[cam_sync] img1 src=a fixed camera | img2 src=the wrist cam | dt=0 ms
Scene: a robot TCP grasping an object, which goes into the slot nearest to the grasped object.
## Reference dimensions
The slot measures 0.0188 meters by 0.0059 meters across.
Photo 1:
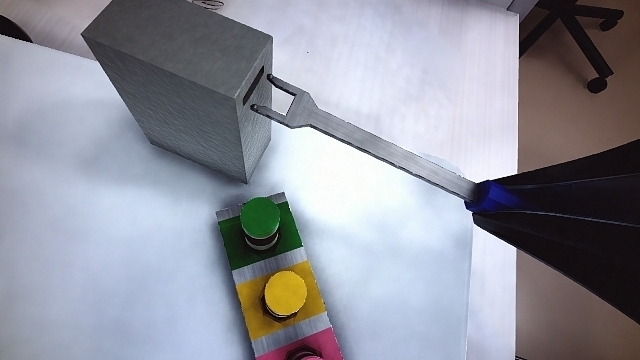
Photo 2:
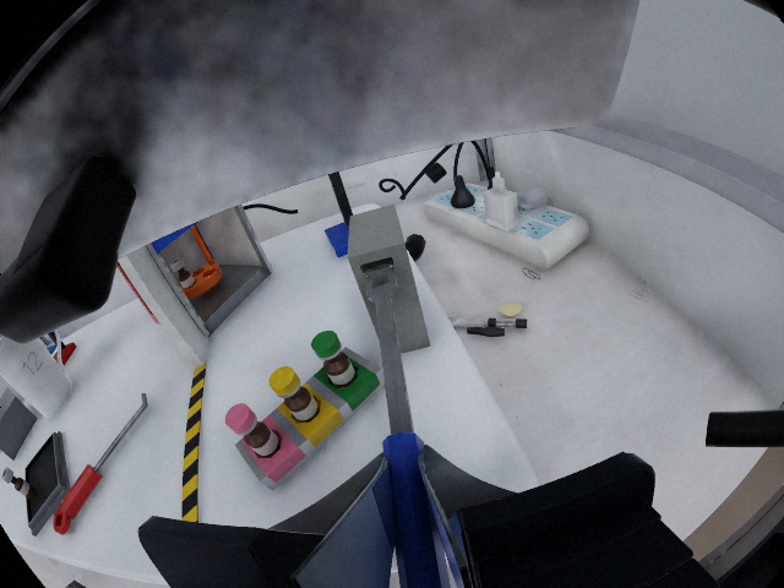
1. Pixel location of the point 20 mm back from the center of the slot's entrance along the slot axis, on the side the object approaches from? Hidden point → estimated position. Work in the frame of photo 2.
[379, 285]
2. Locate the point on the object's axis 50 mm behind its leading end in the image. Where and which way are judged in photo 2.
[388, 339]
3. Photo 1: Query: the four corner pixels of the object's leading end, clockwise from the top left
[268, 71], [268, 75], [249, 110], [249, 106]
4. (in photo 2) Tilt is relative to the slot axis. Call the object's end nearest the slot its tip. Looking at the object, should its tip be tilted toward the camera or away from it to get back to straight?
away
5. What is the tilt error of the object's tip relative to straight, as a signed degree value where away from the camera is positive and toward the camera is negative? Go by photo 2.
-5°
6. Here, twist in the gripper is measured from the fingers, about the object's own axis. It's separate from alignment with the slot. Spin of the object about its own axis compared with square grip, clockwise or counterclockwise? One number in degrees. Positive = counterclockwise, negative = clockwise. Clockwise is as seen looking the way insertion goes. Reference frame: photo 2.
11
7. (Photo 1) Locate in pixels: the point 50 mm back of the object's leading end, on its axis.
[372, 144]
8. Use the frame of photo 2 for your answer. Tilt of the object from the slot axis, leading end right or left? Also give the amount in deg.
left, 1°
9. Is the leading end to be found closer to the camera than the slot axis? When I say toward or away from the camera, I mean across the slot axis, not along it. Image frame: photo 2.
no
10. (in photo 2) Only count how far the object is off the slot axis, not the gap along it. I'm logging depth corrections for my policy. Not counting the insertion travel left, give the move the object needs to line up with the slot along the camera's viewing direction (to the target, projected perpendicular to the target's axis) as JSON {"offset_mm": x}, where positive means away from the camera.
{"offset_mm": -2.2}
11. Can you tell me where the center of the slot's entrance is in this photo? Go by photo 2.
[377, 265]
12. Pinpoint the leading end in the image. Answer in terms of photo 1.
[258, 90]
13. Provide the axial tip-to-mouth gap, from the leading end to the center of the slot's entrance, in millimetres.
2.0 mm
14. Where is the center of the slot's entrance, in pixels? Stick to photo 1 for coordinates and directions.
[253, 85]
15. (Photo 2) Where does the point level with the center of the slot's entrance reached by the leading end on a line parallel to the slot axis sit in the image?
[378, 268]
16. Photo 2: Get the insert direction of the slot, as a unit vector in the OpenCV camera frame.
[-0.09, -0.58, 0.81]
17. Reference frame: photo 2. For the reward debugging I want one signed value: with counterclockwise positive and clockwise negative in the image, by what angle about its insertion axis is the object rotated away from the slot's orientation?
9°
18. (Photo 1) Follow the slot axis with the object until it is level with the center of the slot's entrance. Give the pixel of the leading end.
[254, 88]
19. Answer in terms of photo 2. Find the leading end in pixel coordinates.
[378, 270]
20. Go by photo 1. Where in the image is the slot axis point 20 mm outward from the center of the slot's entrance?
[300, 105]
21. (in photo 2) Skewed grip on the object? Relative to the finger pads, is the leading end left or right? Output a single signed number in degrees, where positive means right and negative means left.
0
